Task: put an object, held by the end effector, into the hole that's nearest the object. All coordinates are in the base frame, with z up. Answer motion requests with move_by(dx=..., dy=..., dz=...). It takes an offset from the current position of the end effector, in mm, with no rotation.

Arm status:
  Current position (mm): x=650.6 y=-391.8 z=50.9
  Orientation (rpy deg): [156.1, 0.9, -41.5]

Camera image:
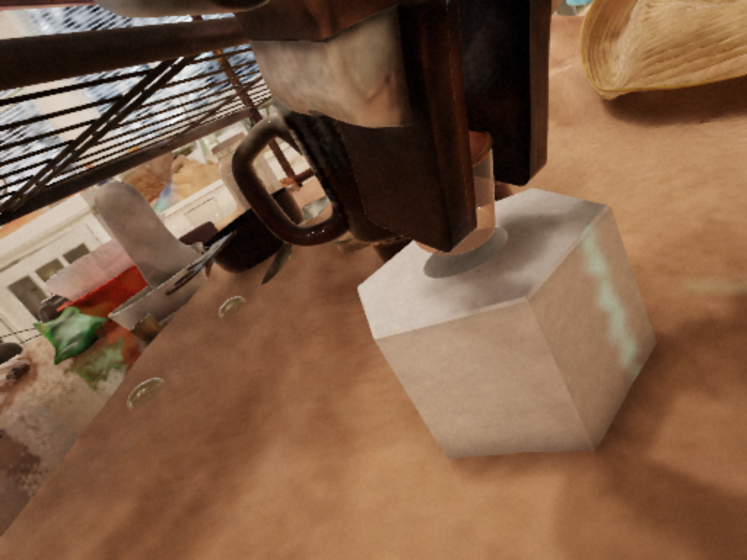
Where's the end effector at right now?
x=650.6 y=-391.8 z=50.9

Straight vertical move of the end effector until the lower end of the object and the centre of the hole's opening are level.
move_by(dx=0.0, dy=0.0, dz=-5.8)
